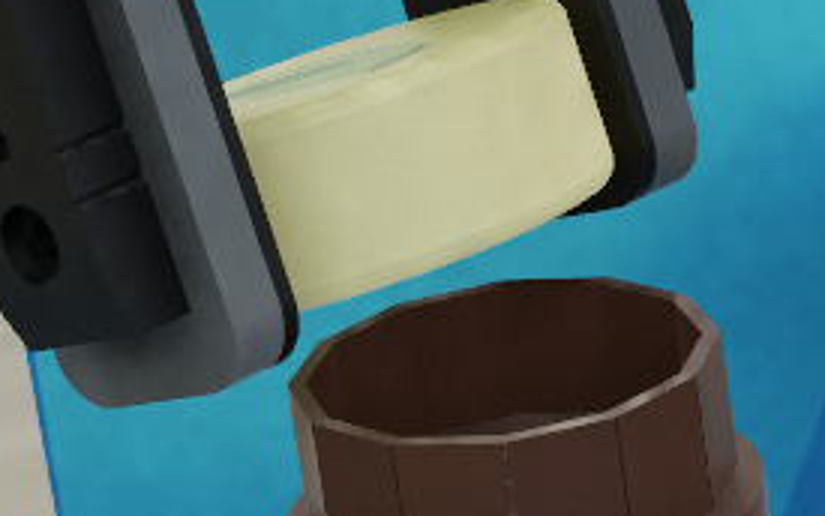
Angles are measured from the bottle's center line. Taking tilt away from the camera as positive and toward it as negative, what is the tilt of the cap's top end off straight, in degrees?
+12.2°
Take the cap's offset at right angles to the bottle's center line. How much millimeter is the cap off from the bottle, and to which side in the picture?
8.3 mm to the left
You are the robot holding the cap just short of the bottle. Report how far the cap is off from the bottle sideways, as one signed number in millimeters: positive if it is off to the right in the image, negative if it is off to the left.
-8.3 mm
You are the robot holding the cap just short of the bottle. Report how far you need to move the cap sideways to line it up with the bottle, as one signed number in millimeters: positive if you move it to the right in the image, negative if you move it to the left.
+8.3 mm
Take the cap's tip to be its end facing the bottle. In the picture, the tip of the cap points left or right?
right
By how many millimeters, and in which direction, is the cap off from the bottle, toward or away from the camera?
7.0 mm away from the camera
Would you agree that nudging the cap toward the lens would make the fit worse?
No
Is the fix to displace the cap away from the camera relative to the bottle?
No
